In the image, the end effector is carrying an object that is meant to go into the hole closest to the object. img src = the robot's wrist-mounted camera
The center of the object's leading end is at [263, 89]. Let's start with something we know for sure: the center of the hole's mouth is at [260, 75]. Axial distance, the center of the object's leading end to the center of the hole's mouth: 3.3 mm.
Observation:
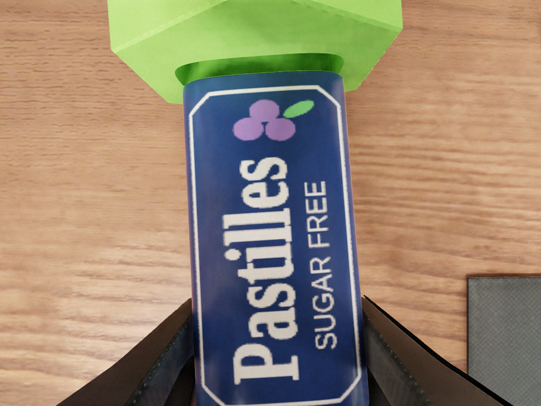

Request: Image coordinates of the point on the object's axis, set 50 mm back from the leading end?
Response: [275, 281]

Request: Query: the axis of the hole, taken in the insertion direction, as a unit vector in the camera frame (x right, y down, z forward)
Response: [-0.07, -1.00, -0.01]

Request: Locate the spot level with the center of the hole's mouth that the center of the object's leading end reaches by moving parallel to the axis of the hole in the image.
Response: [262, 77]

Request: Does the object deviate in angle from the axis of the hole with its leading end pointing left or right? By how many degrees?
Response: 0 deg

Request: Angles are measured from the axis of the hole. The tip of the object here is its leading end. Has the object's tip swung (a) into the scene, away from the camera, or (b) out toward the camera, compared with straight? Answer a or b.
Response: a

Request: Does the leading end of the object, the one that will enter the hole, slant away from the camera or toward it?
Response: away

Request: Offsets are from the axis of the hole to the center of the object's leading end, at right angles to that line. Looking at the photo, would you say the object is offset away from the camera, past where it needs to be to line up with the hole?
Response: Yes
